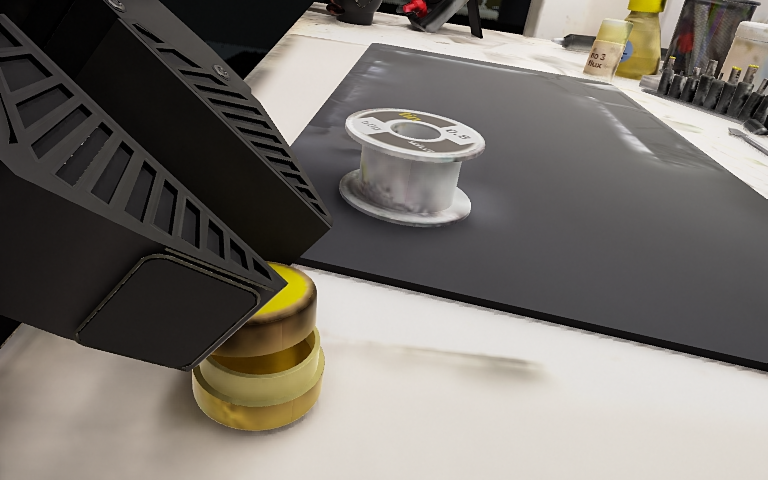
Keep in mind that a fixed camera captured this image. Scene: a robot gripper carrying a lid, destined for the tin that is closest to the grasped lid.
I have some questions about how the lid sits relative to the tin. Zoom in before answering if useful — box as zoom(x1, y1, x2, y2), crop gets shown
zoom(130, 190, 420, 480)
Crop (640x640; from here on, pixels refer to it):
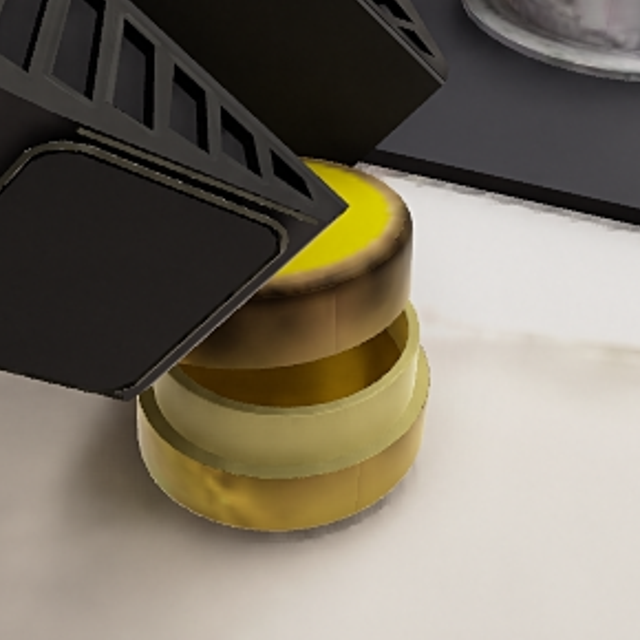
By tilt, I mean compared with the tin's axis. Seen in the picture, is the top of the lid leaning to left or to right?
left
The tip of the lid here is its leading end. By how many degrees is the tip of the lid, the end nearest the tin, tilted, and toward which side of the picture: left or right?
3.0° to the right
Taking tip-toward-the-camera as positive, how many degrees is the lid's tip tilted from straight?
7.5 degrees
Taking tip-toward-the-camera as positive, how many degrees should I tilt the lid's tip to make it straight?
-7.5 degrees
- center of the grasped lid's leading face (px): [261, 283]
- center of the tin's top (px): [289, 323]
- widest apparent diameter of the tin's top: 266 px
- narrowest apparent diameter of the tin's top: 167 px
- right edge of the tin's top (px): [420, 323]
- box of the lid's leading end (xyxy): [102, 216, 410, 368]
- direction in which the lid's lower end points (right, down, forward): [-0.07, 0.93, 0.37]
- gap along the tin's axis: 5.0 mm
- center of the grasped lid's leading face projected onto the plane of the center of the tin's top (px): [260, 323]
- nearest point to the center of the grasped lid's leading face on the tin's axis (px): [291, 284]
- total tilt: 8.1°
